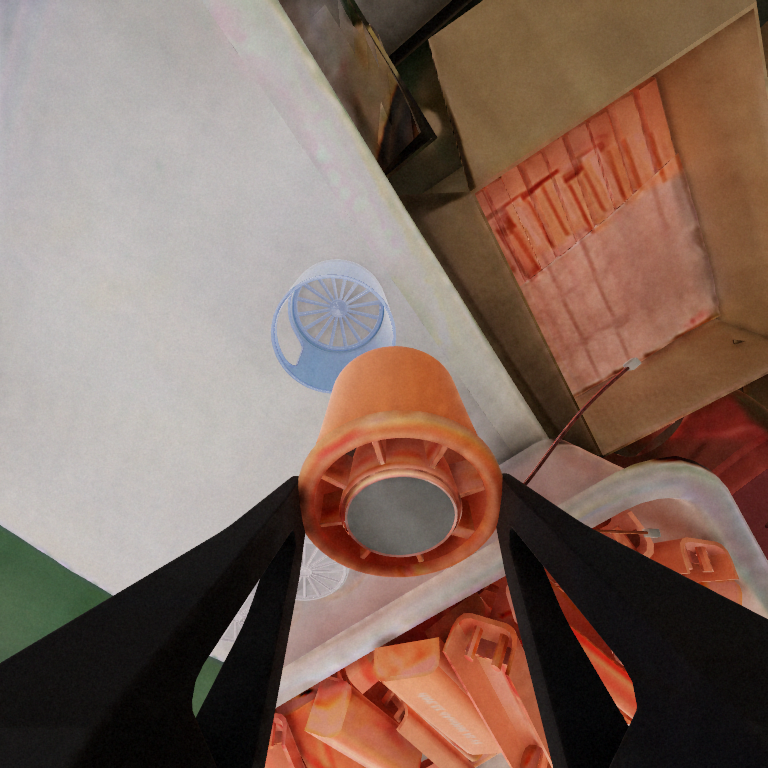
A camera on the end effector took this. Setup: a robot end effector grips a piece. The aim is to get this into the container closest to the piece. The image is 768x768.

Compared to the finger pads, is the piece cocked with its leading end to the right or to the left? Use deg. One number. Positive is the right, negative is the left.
-0.8
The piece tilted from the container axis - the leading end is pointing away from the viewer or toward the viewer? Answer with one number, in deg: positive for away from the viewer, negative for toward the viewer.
-3.2
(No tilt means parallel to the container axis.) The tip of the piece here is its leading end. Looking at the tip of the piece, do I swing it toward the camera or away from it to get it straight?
Away
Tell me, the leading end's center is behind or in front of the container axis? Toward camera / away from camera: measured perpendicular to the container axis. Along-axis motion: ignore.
behind
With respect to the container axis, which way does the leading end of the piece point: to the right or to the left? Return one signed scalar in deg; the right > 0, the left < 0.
3.2
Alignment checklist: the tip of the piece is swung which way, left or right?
right
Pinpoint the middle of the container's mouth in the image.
(334, 338)
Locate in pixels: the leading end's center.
(394, 403)
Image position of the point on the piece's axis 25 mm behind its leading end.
(396, 441)
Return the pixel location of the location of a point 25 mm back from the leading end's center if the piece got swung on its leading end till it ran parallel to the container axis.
(400, 438)
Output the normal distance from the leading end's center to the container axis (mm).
29
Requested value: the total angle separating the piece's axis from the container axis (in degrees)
4.5
